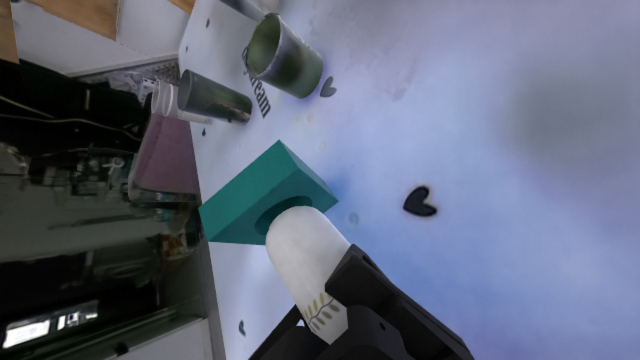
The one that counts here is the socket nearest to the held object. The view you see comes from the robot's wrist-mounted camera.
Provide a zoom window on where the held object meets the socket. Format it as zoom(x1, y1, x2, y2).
zoom(190, 160, 350, 320)
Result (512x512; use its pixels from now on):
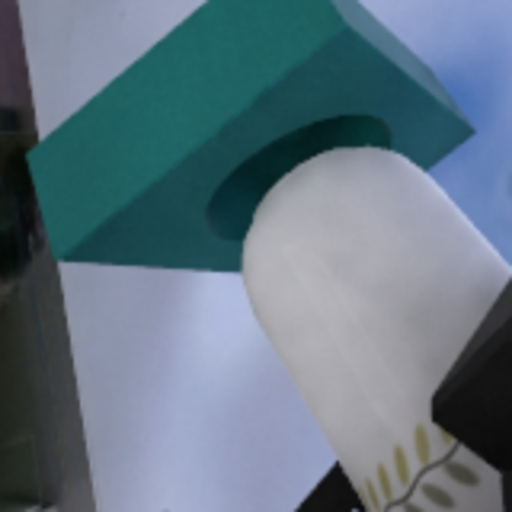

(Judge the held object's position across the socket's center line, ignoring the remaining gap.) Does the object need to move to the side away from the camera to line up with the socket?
Yes

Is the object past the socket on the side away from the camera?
No

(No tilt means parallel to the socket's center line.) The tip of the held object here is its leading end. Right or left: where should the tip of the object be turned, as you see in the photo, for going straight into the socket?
right

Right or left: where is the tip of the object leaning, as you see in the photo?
left

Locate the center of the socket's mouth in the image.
(304, 181)

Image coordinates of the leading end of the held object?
(310, 193)

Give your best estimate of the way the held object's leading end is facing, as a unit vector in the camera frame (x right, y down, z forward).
[-0.61, -0.64, 0.47]

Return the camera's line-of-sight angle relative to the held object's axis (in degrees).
65

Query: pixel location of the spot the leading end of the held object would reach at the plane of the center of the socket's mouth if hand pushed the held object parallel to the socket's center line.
(298, 171)

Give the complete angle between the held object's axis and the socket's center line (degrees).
7
